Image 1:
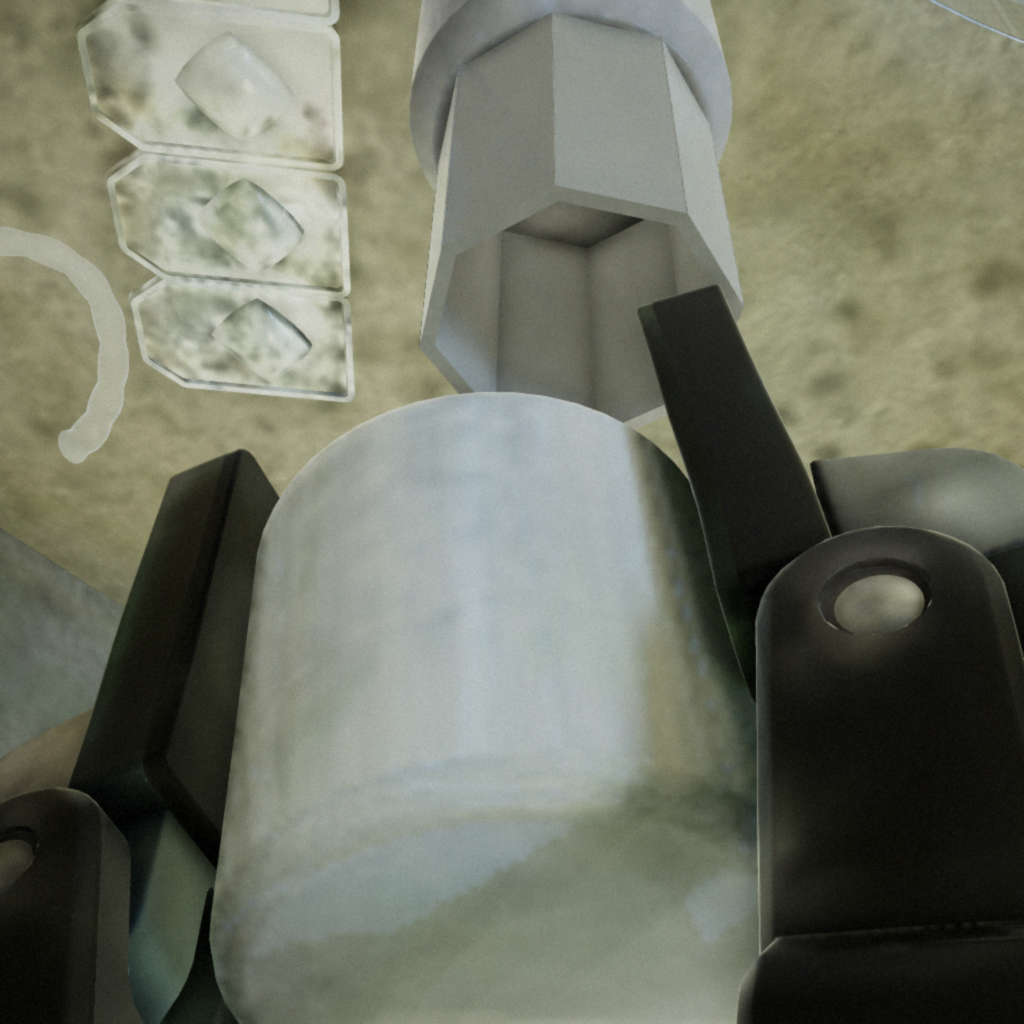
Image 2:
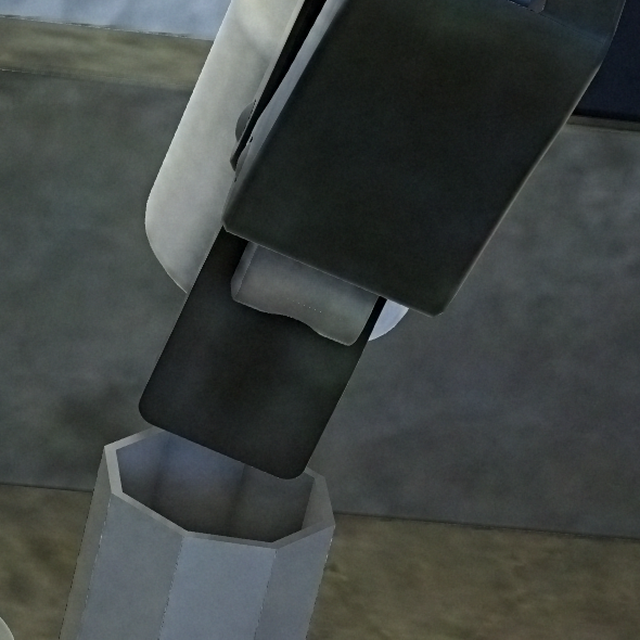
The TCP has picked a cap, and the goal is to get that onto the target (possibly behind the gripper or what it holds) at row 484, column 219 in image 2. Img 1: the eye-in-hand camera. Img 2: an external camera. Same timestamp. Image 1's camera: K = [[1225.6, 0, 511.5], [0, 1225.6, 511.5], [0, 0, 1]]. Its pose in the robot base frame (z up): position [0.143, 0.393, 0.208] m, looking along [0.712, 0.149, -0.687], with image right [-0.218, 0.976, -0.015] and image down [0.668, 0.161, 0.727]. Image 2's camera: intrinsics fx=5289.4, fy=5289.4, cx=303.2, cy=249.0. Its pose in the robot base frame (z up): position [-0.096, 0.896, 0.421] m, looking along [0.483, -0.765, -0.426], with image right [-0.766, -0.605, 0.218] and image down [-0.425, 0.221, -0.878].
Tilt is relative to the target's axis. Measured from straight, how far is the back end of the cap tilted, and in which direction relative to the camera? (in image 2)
7°, toward the camera
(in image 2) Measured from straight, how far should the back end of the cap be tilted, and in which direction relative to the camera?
7°, away from the camera
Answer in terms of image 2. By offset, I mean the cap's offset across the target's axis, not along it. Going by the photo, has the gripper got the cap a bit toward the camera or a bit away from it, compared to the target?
A bit away from the camera, 8.2 mm.
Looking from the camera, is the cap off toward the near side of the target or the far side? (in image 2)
Far side
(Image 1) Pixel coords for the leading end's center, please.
[486, 566]
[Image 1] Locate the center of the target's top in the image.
[578, 328]
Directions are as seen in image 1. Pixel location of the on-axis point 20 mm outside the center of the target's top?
[583, 481]
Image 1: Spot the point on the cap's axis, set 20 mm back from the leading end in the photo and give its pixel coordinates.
[497, 758]
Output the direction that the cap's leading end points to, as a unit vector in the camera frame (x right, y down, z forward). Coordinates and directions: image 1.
[-0.05, -0.60, 0.80]
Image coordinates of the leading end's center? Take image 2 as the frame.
[273, 264]
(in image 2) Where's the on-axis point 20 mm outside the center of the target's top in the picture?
[254, 342]
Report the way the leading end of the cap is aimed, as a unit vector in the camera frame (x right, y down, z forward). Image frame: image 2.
[-0.33, 0.78, 0.53]
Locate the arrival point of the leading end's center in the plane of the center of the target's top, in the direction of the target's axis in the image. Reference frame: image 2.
[227, 454]
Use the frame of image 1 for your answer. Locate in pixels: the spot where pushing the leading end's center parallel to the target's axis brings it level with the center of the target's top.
[495, 350]
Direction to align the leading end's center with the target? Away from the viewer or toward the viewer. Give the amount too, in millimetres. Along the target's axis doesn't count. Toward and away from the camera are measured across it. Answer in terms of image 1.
2.6 mm toward
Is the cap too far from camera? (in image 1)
Yes
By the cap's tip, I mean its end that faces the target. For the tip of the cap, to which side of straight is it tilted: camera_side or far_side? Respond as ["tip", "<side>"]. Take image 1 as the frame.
["tip", "far_side"]
